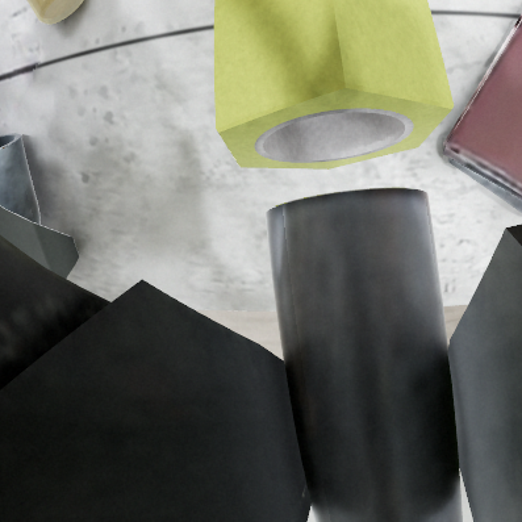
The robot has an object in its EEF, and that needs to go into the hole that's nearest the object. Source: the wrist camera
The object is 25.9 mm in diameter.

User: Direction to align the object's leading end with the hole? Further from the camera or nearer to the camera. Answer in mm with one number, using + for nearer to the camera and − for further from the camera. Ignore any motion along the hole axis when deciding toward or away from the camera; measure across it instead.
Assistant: -12.2

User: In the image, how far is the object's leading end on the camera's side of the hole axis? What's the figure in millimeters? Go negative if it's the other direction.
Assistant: 12.2

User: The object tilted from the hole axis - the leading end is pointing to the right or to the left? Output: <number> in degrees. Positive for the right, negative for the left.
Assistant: 1

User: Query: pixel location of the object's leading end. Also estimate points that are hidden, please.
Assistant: (346, 204)

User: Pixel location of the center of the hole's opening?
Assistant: (334, 140)

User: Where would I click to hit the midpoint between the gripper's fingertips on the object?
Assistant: (373, 364)

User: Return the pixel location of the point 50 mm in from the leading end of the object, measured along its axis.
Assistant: (384, 490)

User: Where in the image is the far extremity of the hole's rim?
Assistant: (337, 158)

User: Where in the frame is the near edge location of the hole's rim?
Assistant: (330, 114)

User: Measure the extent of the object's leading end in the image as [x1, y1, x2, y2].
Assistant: [265, 186, 427, 217]

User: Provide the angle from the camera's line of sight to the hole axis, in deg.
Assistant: 72°

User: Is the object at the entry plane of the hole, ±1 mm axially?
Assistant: No

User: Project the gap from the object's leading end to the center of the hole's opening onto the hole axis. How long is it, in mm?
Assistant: 14.8 mm

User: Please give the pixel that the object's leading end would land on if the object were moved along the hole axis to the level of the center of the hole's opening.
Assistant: (334, 117)

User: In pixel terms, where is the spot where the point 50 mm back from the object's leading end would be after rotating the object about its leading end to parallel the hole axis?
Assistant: (390, 490)

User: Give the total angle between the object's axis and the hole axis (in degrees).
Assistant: 1°

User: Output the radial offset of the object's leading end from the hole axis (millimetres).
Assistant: 12.2 mm
